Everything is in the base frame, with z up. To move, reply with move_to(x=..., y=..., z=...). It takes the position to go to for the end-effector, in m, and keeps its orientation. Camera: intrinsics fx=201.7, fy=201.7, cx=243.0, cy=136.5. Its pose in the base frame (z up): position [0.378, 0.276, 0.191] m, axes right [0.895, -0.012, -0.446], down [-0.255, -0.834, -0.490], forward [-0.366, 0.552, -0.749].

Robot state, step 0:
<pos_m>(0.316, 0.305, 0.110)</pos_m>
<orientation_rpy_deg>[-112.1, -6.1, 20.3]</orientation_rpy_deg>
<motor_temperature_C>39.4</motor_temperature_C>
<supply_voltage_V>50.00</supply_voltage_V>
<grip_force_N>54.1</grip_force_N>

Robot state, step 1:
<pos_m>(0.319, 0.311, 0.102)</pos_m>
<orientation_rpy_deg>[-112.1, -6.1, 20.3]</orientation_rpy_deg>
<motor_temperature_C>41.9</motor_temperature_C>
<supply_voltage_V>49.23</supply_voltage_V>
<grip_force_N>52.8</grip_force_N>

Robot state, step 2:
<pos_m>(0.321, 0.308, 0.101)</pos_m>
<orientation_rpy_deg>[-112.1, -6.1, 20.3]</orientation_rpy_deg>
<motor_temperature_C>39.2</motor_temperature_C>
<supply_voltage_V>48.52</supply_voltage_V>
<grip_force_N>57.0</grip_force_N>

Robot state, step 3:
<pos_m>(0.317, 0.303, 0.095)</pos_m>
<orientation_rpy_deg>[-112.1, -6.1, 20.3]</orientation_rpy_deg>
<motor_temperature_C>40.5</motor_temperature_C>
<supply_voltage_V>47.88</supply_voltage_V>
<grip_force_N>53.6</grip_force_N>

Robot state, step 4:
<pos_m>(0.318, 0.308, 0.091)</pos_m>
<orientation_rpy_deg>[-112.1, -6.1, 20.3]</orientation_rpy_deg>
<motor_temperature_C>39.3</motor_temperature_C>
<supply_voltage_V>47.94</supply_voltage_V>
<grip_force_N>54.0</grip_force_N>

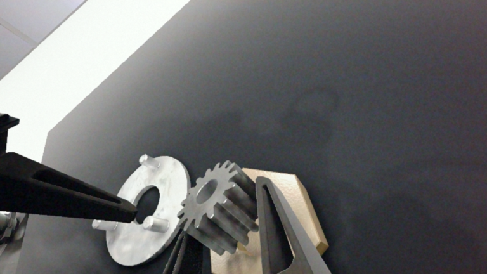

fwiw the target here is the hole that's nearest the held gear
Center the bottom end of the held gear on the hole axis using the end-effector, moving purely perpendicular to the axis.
move_to(x=0.310, y=0.313, z=0.091)
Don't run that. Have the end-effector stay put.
move_to(x=0.318, y=0.308, z=0.091)
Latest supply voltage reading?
47.94 V
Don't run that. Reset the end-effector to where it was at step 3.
move_to(x=0.317, y=0.303, z=0.095)
